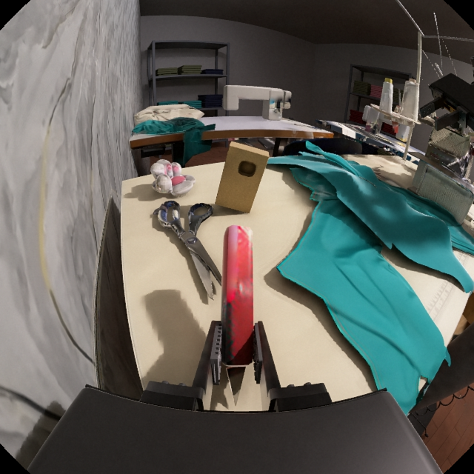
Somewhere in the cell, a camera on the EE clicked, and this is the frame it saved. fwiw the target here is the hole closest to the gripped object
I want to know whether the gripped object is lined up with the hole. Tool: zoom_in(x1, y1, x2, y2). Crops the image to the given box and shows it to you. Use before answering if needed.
zoom_in(120, 100, 340, 320)
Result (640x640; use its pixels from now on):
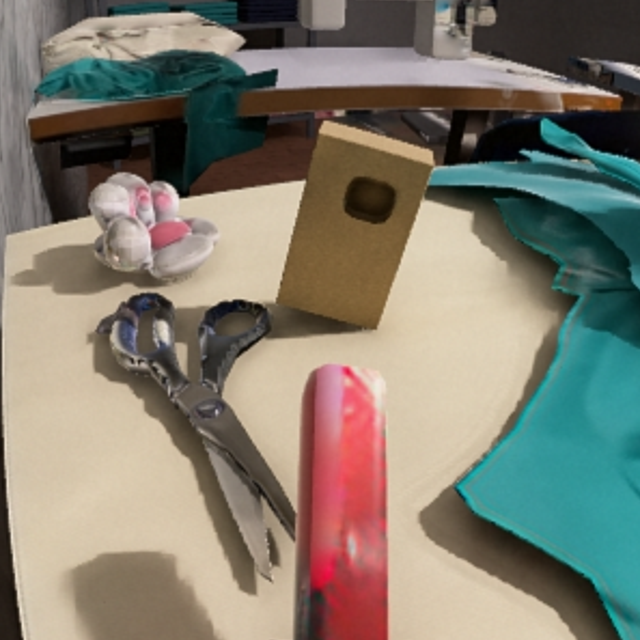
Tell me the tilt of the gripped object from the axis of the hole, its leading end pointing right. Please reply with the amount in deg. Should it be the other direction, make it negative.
-7
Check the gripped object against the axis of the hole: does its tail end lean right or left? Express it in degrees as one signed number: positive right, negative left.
7
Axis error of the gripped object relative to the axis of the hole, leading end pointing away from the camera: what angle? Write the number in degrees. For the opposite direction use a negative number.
-27
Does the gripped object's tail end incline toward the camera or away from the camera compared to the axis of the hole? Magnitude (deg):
Away, 27°
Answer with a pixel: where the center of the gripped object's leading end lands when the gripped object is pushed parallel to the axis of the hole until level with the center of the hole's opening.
(368, 206)
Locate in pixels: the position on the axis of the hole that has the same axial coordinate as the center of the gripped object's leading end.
(345, 365)
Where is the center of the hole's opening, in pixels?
(369, 200)
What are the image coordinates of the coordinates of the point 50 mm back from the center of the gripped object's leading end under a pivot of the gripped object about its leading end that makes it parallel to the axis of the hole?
(324, 509)
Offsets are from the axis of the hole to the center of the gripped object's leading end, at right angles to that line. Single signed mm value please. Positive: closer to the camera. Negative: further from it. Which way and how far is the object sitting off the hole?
-3.3
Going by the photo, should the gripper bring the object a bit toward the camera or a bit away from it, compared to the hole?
A bit toward the camera, 3.3 mm.
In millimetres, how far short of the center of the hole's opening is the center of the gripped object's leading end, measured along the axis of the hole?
Can't tell exactly at this size: about 111 to 141 mm. A closer look would settle it.
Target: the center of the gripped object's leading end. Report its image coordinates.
(344, 374)
